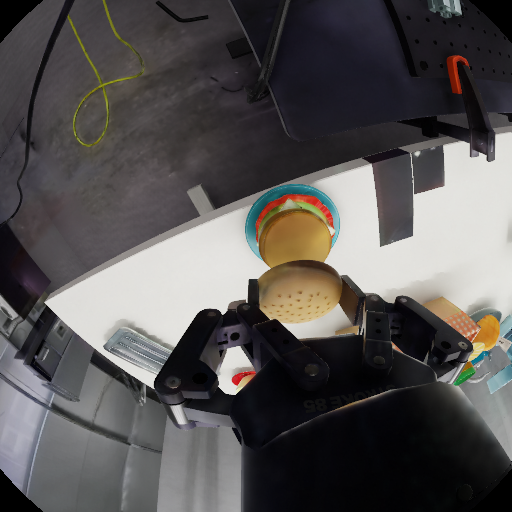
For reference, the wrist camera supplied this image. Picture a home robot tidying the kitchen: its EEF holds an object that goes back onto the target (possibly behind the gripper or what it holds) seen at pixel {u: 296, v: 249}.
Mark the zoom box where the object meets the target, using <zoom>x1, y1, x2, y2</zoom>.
<zoom>220, 190, 410, 380</zoom>
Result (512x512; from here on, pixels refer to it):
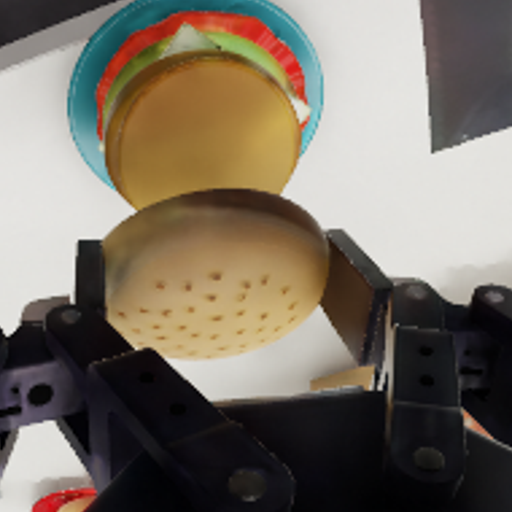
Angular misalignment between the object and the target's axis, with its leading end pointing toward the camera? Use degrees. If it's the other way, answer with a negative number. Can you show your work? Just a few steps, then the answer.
Leading end at (208, 265)
20 mm back along its center line: (217, 326)
If it were straight, that would be at (218, 318)
The difference has a component of 8.2 px away from the camera
At about 2.36 px/mm, that's 8.2 / 2.36 = 3.5 mm
Its back end leans asin(3.5 / 20) = 10° that way, so its leading end points toward the camera
Answer: 10
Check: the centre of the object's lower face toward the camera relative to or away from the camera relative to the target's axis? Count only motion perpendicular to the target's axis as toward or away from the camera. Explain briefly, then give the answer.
Leading end at (208, 265), target at (206, 161)
Gap along the axis ≈ 39.6 mm
Pushed straight on, it lands at (192, 182)
Its miss has a component of 17.5 px away from the camera
Scale that way ≈ 2.42 px/mm
Offset = 17.5 / 2.42 = 7.2 mm
Answer: away
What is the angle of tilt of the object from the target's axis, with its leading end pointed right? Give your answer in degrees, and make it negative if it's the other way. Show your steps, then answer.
Leading end at (208, 265)
20 mm back along its center line: (217, 326)
If it were straight, that would be at (218, 318)
The difference has a component of 2.6 px left
At about 3.78 px/mm, that's 2.6 / 3.78 = 0.7 mm
Its back end leans asin(0.7 / 20) = 2° that way, so its leading end points right
Answer: 2
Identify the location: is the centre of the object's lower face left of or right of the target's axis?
left
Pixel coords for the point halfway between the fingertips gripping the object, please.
(210, 260)
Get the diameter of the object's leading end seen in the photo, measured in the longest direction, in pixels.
236 px
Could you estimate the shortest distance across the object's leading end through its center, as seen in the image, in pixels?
135 px
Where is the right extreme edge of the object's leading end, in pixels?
(324, 242)
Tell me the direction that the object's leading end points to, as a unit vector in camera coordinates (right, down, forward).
[-0.02, -0.73, 0.69]
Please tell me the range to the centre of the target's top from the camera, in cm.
20.3 cm
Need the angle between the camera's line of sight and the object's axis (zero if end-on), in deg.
56 deg
